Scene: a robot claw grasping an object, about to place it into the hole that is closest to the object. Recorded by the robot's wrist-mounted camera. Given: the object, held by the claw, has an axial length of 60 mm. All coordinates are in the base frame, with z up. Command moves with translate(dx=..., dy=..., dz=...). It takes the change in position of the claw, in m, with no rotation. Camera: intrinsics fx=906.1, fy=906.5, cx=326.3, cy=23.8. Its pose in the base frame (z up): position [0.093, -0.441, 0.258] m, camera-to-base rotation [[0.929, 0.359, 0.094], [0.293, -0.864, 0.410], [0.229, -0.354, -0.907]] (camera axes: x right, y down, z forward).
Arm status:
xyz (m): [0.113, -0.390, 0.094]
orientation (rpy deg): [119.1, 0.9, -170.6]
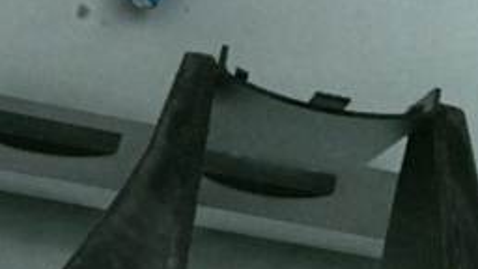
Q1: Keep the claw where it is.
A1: translate(dx=0.000, dy=0.000, dz=0.000)
